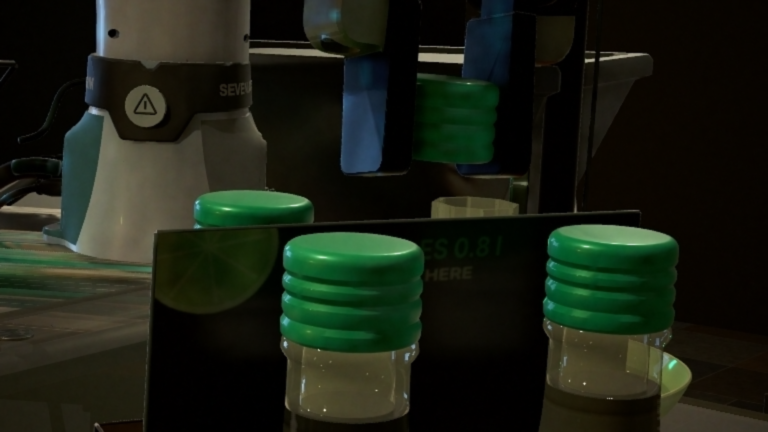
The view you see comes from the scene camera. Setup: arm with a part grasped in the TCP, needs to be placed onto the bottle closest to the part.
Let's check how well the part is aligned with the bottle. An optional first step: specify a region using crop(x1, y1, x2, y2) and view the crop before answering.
crop(230, 0, 510, 280)
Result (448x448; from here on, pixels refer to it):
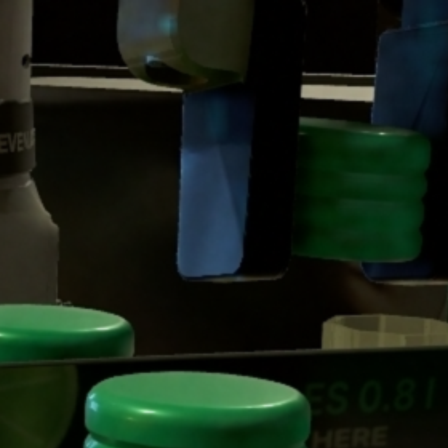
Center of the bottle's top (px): x=393, y=324
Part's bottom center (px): x=328, y=249
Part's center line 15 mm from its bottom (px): x=339, y=143
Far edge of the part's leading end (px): x=330, y=240
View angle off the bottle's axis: 81.7°
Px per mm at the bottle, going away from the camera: 1.0
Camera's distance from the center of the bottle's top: 34.5 cm
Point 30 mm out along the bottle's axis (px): x=405, y=117
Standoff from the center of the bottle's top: 11 mm
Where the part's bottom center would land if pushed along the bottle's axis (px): x=324, y=330
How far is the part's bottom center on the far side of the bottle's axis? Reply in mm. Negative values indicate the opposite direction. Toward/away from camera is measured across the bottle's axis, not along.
-9
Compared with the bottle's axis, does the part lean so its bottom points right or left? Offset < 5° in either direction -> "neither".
neither
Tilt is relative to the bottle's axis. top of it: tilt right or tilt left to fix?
left
